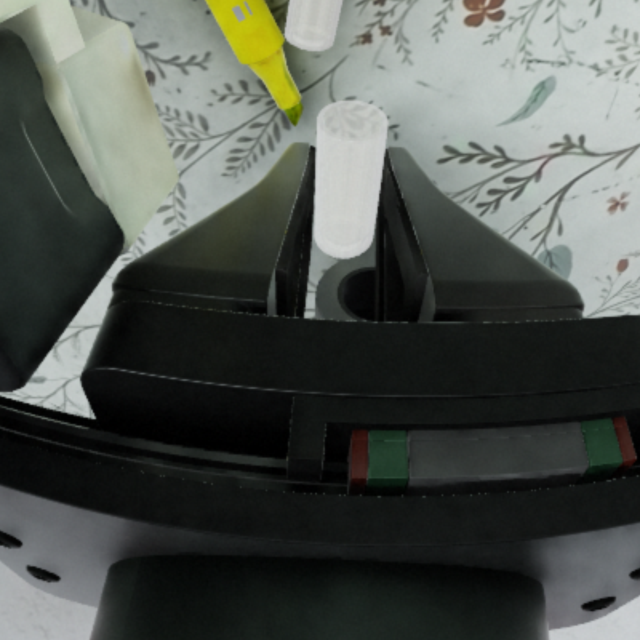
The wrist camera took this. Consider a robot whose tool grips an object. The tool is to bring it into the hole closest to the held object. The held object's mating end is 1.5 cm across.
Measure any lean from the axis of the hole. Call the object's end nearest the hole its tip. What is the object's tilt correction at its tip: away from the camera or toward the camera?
The tip needs 3° toward the camera.

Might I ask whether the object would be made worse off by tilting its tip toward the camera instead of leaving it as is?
No

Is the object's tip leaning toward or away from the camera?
It's leaning away from the camera.

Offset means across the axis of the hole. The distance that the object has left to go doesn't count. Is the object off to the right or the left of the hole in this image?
The left

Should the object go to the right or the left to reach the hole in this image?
The right
